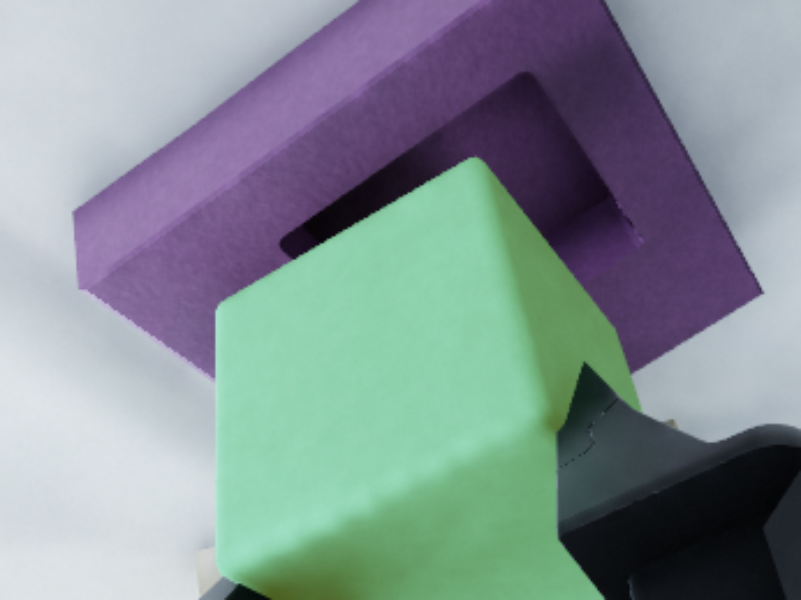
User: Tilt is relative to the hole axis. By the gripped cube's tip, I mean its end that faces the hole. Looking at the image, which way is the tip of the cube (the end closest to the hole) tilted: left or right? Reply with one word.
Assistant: right
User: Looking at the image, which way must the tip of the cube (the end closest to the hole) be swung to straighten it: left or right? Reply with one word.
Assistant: left
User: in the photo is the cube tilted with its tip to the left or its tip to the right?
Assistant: right
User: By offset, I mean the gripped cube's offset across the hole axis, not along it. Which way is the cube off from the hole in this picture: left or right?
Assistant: left
